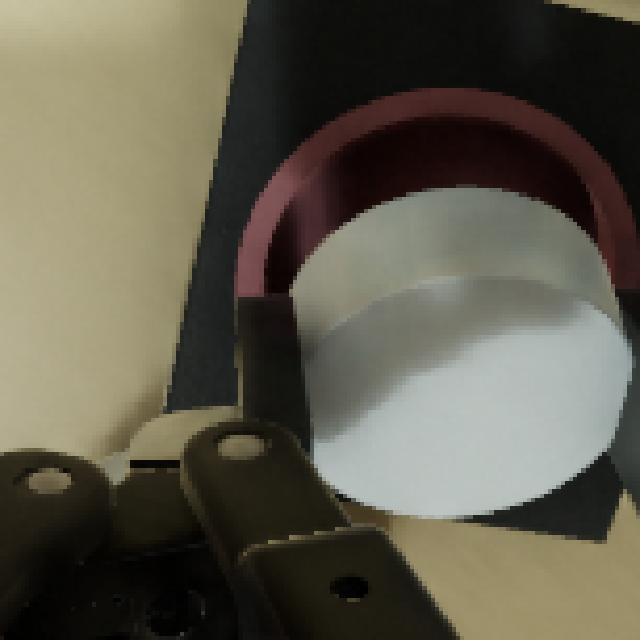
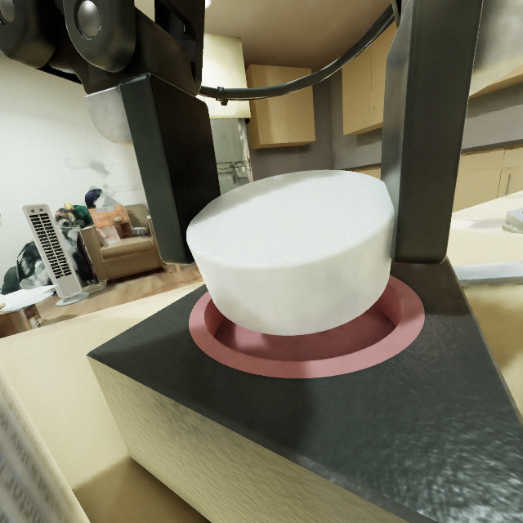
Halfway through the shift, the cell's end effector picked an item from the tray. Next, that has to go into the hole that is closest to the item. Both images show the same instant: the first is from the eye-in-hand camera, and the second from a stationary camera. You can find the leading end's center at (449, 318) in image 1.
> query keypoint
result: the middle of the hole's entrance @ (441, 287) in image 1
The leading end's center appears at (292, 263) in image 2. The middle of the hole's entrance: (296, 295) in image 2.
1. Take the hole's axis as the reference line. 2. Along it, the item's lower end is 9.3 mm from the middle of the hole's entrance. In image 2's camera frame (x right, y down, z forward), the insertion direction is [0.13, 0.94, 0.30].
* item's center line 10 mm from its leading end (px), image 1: (458, 371)
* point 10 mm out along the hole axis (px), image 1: (450, 316)
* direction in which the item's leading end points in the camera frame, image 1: [0.01, -0.61, 0.80]
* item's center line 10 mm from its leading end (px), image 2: (287, 230)
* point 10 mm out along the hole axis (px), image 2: (293, 260)
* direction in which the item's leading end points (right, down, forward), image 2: [0.21, 0.79, 0.57]
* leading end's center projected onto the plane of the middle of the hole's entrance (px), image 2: (295, 296)
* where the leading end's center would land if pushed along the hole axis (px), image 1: (440, 291)
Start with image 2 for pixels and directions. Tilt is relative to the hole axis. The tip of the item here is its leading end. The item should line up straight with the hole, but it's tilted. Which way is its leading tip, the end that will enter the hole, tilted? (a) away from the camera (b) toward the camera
a
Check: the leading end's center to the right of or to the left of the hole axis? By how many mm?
0.2 mm left
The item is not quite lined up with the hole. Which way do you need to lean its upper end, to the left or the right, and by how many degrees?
To the right, 3°
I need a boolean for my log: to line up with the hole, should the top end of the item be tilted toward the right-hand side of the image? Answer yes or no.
yes
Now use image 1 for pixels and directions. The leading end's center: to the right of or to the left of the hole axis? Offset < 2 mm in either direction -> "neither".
neither
